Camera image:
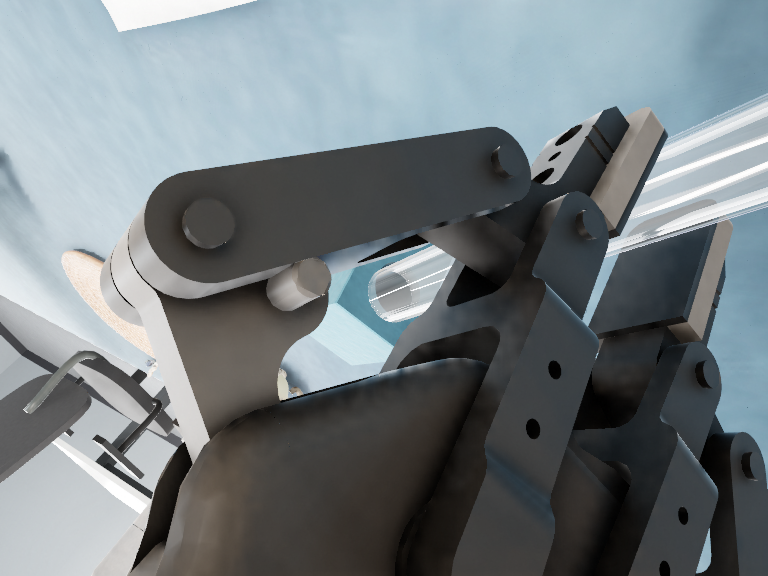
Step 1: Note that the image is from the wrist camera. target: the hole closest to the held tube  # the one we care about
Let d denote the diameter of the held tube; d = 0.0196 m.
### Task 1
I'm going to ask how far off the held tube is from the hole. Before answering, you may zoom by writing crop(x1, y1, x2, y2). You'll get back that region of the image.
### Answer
crop(320, 240, 460, 380)
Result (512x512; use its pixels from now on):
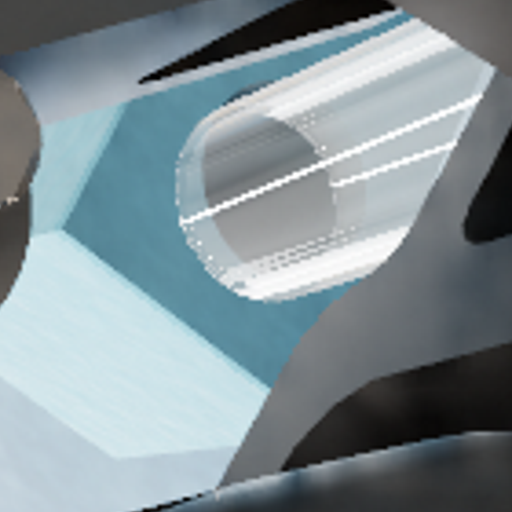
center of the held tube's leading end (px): (260, 201)
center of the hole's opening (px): (286, 180)
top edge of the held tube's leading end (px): (230, 104)
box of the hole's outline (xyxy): [202, 80, 365, 282]
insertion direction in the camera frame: [-0.59, 0.16, 0.79]
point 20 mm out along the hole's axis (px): (418, 145)
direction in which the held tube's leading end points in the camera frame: [-0.55, 0.22, 0.81]
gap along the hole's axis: 2.0 mm
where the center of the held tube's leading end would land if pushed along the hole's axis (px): (247, 204)
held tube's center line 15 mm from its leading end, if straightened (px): (358, 176)
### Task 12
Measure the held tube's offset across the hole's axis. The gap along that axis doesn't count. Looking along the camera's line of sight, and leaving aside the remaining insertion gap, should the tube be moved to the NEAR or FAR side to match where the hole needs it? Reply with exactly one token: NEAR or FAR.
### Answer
FAR
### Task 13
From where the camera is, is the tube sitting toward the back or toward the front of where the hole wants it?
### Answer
front
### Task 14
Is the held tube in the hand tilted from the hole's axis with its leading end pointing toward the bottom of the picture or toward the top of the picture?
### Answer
down
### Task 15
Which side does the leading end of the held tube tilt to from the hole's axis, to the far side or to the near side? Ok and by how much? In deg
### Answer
2 degrees to the far side
